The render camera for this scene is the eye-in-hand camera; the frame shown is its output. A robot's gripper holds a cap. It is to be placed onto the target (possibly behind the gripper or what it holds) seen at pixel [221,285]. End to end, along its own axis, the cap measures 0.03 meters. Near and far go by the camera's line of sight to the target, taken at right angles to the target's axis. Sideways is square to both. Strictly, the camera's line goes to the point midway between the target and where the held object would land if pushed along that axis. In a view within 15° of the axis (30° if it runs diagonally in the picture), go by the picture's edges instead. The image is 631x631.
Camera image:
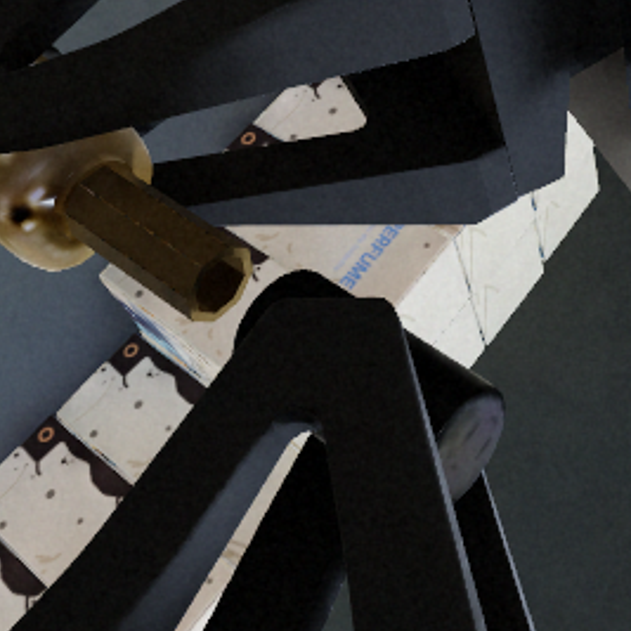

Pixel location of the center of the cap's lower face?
[277, 324]

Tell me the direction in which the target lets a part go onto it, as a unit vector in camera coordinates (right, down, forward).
[-0.77, -0.40, 0.49]

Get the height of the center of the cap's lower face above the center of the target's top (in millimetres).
14.6

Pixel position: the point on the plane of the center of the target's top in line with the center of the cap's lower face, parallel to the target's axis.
[196, 268]

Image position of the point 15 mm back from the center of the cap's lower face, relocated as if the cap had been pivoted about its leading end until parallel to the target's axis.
[370, 387]

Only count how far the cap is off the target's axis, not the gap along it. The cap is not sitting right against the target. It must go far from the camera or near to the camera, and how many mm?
Far from the camera, by 6.7 mm.

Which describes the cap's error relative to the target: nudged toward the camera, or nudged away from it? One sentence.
It's nudged toward the camera.

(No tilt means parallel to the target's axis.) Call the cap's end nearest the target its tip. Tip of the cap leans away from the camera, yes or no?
Yes

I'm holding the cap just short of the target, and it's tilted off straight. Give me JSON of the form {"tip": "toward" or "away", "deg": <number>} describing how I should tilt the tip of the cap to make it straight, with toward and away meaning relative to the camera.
{"tip": "toward", "deg": 3}
